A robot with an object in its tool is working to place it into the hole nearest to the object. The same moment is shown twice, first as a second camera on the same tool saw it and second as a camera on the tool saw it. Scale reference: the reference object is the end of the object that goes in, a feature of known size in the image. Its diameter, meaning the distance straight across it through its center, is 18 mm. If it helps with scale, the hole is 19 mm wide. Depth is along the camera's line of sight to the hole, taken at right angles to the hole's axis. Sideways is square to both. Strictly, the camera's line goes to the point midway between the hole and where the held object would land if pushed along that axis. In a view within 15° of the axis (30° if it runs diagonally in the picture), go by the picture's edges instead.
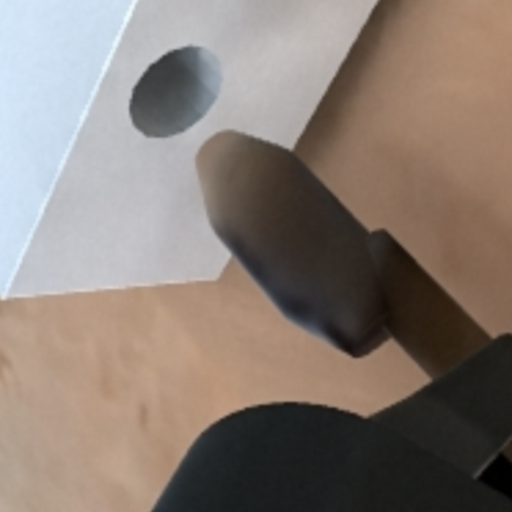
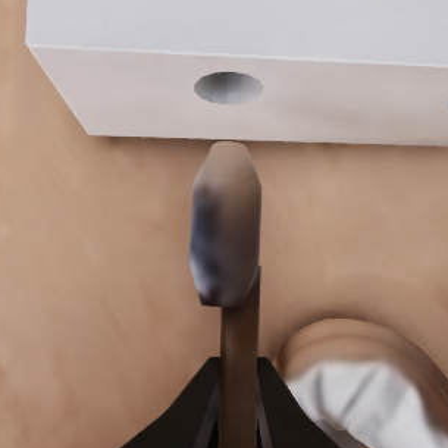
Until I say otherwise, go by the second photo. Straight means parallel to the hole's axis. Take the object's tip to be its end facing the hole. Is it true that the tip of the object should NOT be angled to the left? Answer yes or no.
no
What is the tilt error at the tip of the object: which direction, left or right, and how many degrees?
Right, 2°
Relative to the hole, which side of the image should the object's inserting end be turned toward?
Left
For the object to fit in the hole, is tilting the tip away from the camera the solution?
Yes
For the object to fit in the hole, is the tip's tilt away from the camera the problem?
No
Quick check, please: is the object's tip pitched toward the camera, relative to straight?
Yes
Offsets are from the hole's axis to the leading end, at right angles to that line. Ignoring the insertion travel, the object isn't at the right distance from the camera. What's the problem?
It's too close to the camera.
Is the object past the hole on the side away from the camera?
No
